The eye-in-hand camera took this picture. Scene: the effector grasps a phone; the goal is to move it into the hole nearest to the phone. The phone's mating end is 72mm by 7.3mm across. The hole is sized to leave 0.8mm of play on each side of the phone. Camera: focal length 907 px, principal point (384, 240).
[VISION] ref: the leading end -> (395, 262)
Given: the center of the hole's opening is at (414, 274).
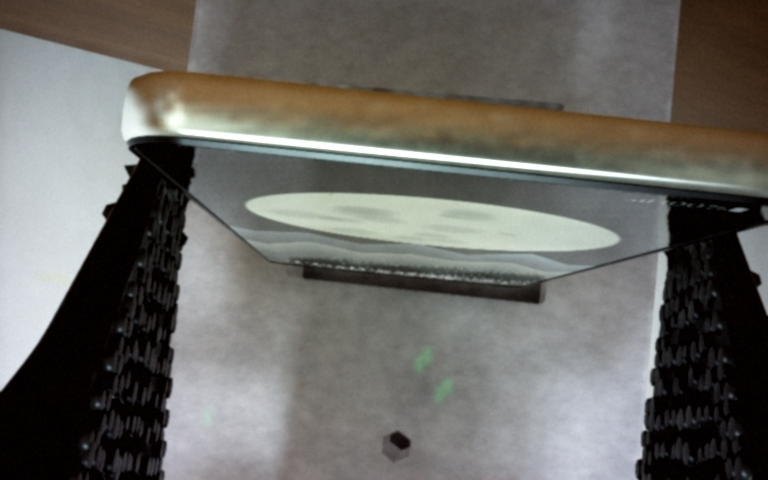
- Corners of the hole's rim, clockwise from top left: (289, 245), (547, 272), (544, 304), (285, 276)
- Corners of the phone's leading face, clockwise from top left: (280, 238), (512, 261), (510, 287), (277, 264)
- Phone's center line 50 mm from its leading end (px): (406, 246)
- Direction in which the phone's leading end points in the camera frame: [-0.04, 0.10, 0.99]
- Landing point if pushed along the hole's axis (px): (396, 263)
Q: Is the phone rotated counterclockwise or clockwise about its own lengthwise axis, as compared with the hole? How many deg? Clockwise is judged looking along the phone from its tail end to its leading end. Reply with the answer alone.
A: Counterclockwise, 0.8°
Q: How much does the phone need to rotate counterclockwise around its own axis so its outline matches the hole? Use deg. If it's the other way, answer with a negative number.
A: -0.8
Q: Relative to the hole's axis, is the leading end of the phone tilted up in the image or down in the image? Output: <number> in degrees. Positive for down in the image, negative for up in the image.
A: +0.6
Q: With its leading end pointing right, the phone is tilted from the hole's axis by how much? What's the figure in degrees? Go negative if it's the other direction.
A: -8.0
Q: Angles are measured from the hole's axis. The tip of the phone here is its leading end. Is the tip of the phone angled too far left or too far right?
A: Too far left
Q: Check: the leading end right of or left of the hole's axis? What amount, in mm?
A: Left, 5.0 mm
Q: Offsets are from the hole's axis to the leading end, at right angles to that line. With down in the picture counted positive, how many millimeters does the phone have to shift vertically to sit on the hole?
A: 3.1 mm
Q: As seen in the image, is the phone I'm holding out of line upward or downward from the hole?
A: upward
